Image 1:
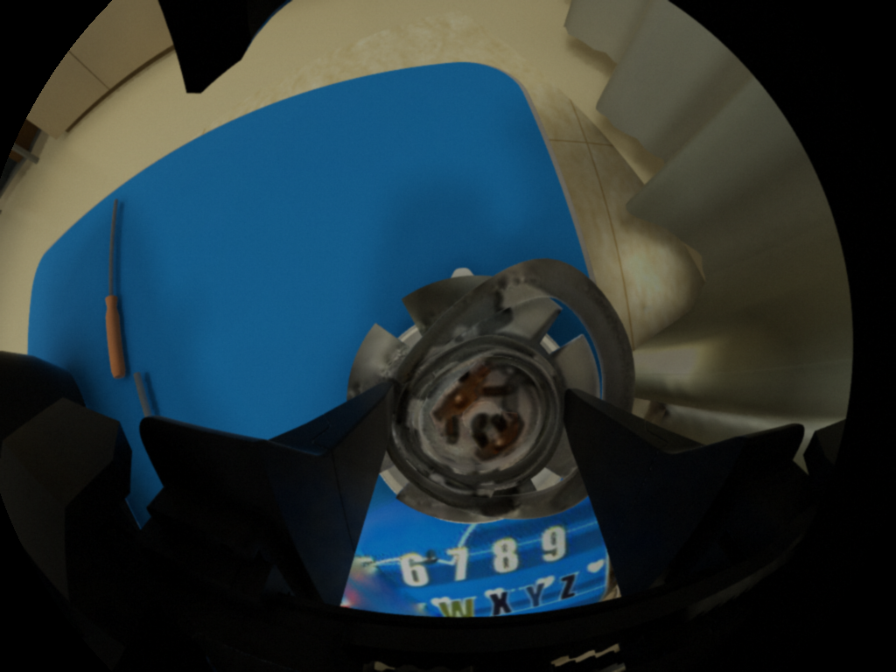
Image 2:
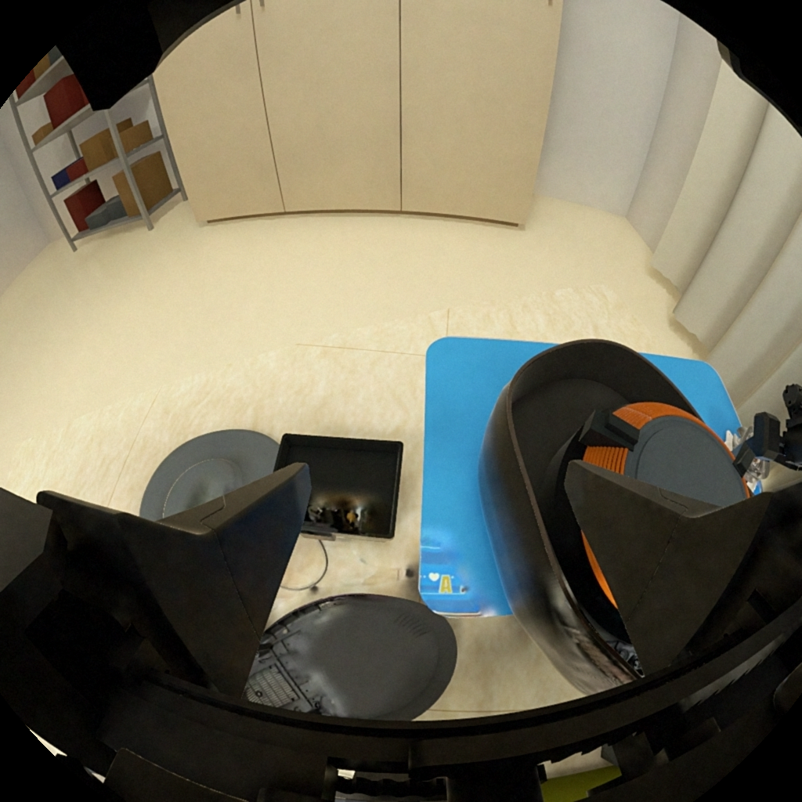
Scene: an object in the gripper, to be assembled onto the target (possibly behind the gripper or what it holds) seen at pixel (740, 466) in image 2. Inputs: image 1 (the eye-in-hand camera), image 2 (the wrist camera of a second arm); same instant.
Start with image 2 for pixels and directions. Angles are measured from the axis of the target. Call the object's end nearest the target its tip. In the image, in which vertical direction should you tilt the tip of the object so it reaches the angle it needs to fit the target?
Down
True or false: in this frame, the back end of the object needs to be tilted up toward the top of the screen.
True
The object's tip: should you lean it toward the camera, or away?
toward
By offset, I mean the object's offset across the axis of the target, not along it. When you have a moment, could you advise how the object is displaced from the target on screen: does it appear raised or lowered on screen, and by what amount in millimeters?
Raised, 9.0 mm
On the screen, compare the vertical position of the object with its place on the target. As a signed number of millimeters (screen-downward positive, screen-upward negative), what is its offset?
-9.0 mm
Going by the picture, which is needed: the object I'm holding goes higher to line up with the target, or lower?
lower
